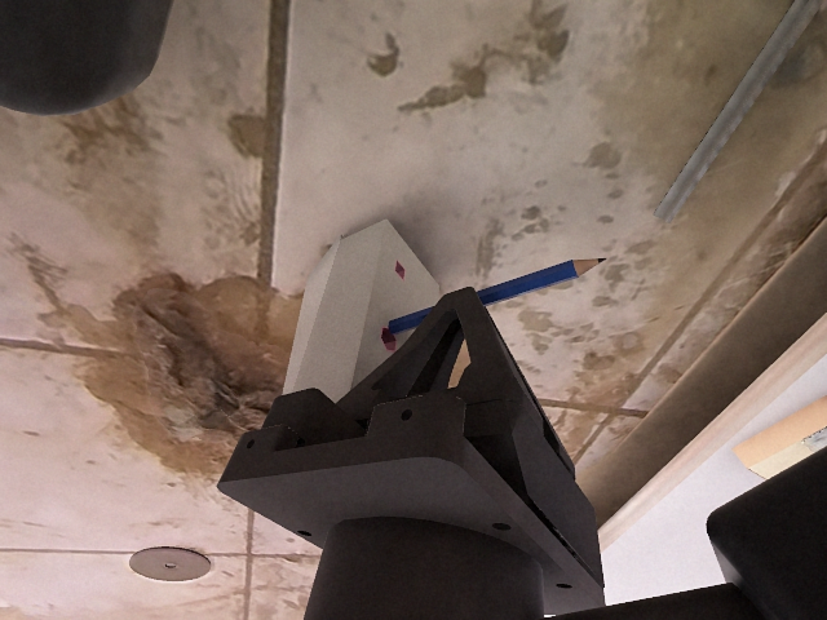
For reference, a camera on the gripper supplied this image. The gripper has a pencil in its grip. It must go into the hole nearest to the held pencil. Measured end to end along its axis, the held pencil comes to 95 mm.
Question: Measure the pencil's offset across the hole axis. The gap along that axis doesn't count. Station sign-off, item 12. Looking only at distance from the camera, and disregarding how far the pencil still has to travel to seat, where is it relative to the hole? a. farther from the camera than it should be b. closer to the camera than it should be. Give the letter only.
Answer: a

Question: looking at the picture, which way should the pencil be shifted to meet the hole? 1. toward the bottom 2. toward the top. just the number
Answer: 1

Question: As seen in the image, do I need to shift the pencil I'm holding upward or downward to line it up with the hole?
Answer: downward
